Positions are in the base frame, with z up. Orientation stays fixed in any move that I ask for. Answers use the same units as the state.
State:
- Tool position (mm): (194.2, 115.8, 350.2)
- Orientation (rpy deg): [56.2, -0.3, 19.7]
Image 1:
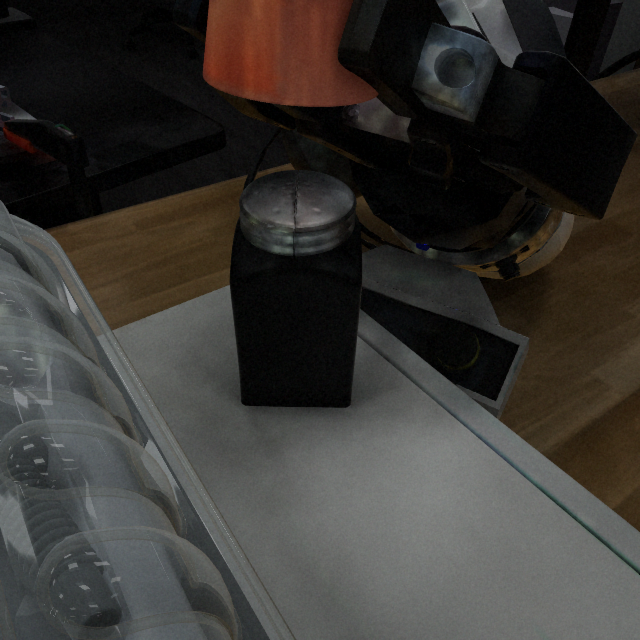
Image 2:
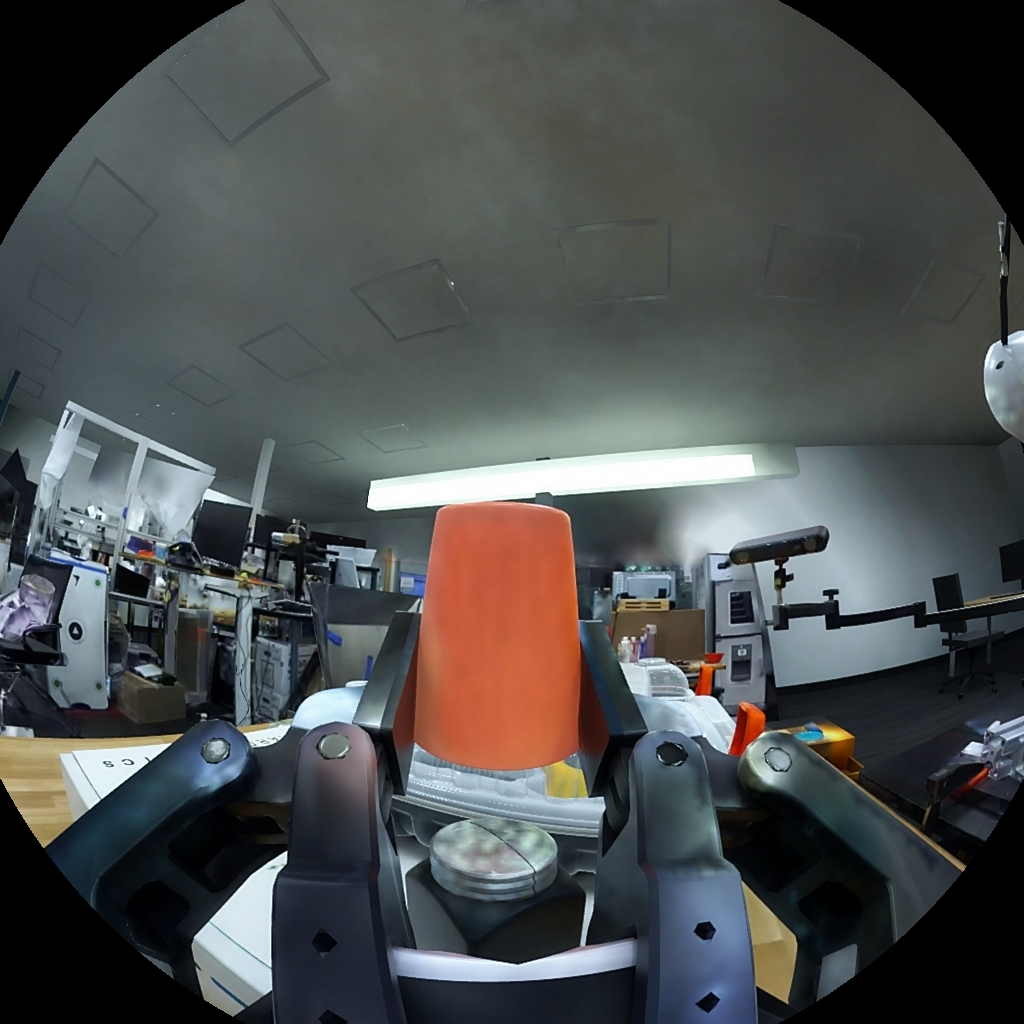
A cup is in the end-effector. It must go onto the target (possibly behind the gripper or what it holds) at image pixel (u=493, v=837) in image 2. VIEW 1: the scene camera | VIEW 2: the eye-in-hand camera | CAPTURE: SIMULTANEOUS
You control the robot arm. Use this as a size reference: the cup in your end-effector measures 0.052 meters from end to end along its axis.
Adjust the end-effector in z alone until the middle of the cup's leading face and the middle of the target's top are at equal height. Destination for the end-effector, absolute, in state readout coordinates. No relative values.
(194.2, 115.8, 322.6)

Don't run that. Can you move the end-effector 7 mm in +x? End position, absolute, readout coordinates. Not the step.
(201.2, 115.8, 350.2)
